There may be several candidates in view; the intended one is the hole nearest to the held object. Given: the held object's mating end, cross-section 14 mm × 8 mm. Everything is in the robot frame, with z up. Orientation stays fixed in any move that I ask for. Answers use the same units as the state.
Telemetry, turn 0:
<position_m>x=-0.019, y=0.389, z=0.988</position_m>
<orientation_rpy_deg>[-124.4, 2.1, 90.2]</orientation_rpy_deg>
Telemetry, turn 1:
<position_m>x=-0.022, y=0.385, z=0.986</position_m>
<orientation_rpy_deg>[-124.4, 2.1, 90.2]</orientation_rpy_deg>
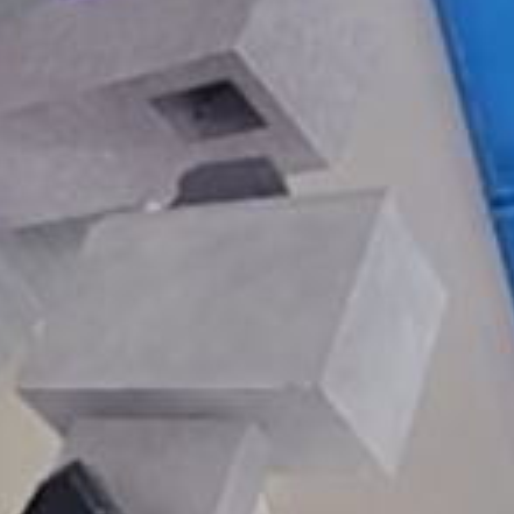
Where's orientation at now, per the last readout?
[-124.4, 2.1, 90.2]
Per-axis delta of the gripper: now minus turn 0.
x=-0.003, y=-0.004, z=-0.002
